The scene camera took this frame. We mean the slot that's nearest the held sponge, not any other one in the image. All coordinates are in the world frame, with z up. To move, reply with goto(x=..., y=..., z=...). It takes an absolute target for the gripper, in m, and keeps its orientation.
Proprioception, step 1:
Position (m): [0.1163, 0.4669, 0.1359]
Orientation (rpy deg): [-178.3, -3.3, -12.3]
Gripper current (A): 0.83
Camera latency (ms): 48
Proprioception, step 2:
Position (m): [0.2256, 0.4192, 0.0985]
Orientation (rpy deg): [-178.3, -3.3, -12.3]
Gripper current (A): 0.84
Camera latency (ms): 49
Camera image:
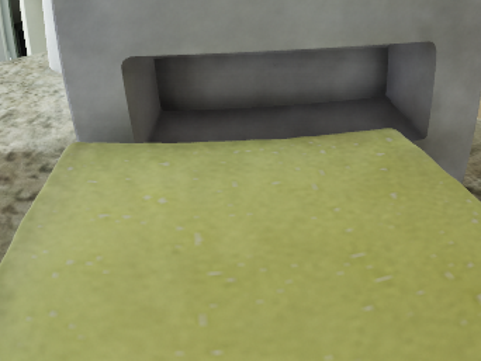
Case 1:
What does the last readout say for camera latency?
49 ms

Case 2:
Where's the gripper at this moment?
[0.2256, 0.4192, 0.0985]

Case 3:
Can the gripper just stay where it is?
goto(x=0.2256, y=0.4192, z=0.0985)
